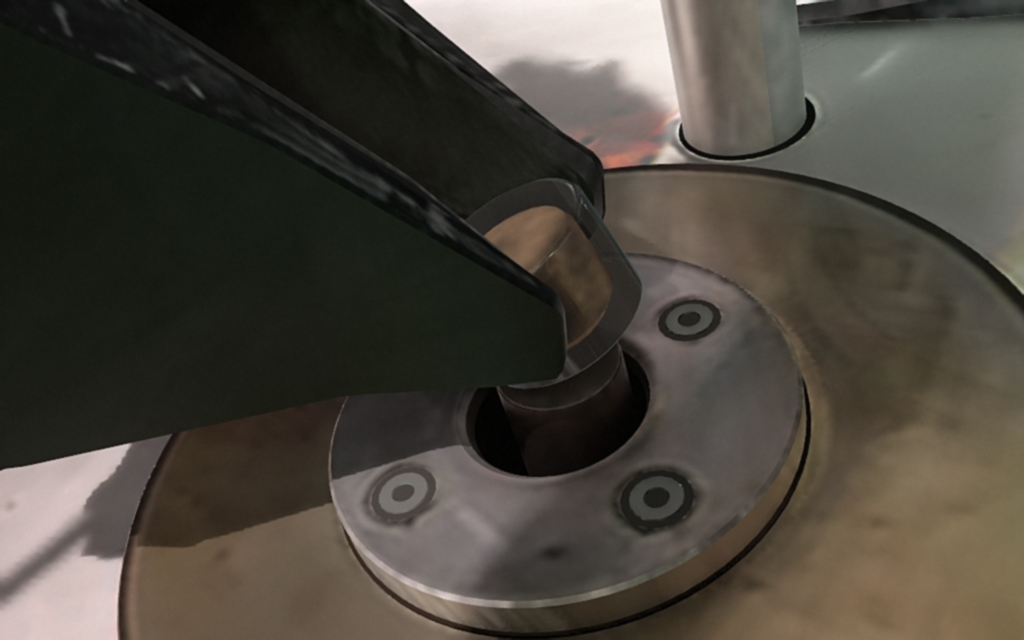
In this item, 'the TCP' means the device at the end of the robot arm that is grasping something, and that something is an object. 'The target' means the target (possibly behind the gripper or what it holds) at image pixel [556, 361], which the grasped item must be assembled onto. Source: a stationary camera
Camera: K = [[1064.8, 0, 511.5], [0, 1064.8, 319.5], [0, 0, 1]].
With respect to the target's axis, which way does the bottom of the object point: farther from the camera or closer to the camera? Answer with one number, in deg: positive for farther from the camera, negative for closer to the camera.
-5

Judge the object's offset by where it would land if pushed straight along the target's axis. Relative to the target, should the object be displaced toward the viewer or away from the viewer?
Toward the viewer

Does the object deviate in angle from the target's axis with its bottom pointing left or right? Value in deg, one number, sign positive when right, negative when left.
17

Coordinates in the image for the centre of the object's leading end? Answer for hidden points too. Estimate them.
(565, 323)

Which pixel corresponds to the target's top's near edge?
(569, 405)

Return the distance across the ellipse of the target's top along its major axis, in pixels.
131

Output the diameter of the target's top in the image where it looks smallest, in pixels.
86

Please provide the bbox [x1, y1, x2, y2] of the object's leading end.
[491, 261, 643, 390]

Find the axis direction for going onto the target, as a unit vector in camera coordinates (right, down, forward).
[0.25, 0.75, 0.62]

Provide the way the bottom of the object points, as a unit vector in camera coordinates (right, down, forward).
[0.53, 0.68, 0.51]

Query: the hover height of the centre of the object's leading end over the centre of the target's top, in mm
4.3

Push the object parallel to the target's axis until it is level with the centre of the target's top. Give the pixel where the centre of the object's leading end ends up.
(572, 346)
